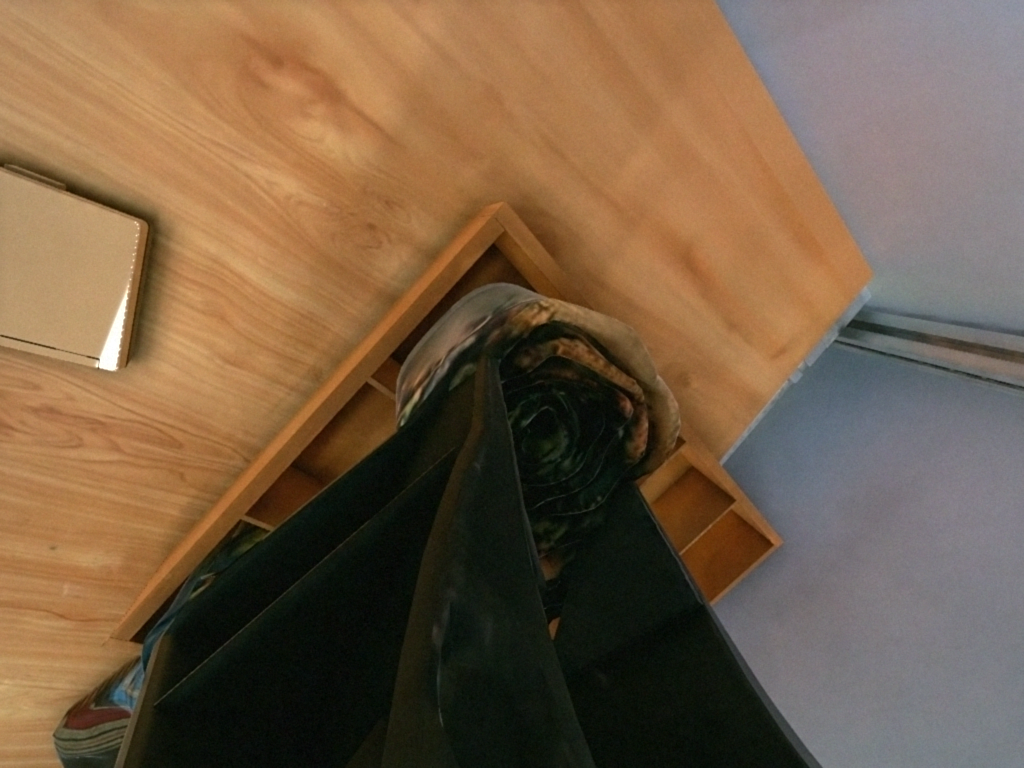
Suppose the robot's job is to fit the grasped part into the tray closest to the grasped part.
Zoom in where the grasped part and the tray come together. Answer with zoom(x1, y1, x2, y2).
zoom(230, 150, 660, 580)
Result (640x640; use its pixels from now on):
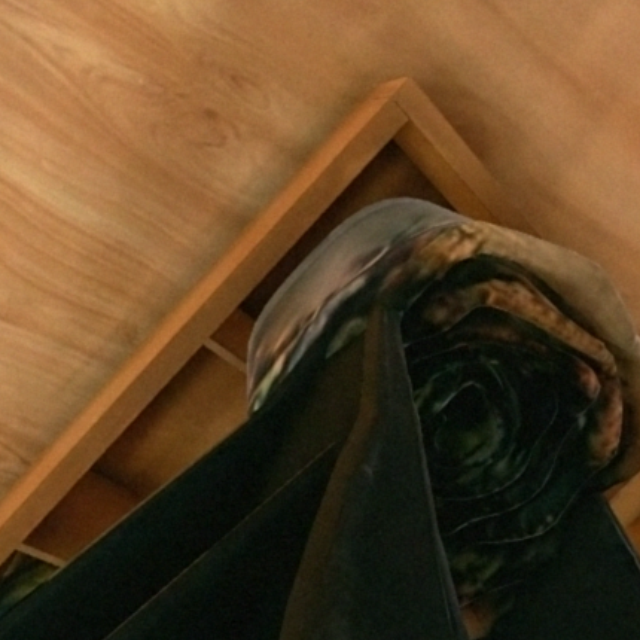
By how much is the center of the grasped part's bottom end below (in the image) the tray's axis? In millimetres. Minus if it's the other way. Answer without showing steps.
7
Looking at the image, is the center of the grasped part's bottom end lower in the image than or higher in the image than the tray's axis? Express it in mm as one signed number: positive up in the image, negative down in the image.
-7
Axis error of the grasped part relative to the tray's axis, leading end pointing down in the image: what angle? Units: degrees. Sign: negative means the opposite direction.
1
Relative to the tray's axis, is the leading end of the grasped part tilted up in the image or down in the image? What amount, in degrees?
1° down
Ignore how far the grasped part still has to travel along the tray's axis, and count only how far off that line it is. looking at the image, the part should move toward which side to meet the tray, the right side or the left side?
the right side
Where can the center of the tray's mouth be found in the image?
(407, 321)
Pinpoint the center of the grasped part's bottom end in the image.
(401, 348)
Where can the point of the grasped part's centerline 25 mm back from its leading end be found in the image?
(425, 383)
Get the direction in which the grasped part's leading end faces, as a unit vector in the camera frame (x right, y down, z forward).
[-0.29, -0.36, 0.89]
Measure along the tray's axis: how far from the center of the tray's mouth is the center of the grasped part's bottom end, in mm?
3 mm
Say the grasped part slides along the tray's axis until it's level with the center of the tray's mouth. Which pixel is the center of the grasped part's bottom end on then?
(398, 344)
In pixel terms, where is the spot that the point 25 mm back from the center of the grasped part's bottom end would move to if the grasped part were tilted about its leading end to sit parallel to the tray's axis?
(424, 384)
